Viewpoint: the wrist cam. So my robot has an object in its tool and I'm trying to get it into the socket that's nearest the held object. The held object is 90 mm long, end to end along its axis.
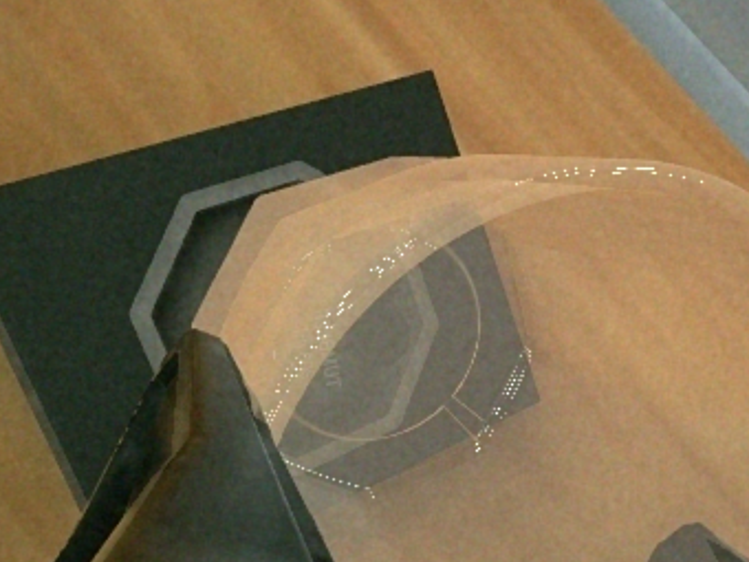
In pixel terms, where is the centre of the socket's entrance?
(298, 319)
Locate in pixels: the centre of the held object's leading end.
(372, 332)
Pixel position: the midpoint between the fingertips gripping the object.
(509, 440)
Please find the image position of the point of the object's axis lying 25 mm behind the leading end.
(414, 369)
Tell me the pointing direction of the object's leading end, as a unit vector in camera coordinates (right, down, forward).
[-0.44, -0.31, 0.84]
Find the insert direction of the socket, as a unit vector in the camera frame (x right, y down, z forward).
[-0.55, -0.05, 0.83]
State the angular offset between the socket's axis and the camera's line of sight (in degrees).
19.0°
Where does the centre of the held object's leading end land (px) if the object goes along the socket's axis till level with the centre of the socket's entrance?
(262, 331)
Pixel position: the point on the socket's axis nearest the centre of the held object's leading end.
(416, 316)
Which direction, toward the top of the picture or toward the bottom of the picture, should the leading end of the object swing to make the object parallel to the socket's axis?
down
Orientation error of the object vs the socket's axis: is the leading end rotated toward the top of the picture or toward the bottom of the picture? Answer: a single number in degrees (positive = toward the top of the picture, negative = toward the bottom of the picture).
14.7
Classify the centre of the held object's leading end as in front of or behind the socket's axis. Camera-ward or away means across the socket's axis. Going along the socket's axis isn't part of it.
in front
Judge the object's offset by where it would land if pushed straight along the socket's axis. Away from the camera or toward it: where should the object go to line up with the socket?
Away from it
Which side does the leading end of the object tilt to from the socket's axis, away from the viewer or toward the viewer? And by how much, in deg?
away, 6.4°
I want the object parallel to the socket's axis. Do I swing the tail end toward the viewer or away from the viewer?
away
